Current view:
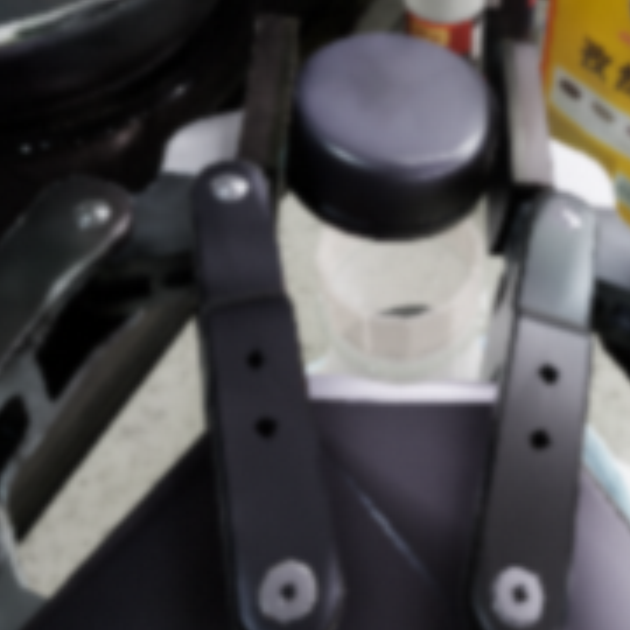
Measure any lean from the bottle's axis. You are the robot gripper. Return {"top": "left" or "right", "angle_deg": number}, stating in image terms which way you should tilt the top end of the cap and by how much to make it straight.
{"top": "left", "angle_deg": 9}
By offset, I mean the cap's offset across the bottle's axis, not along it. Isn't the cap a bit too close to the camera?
No
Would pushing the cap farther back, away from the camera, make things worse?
Yes
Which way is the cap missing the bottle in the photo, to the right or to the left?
It's missing it to the left.
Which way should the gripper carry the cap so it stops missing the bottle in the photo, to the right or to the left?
It should carry it to the right.
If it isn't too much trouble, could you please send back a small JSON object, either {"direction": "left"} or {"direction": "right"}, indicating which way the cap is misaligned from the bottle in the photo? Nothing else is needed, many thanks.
{"direction": "left"}
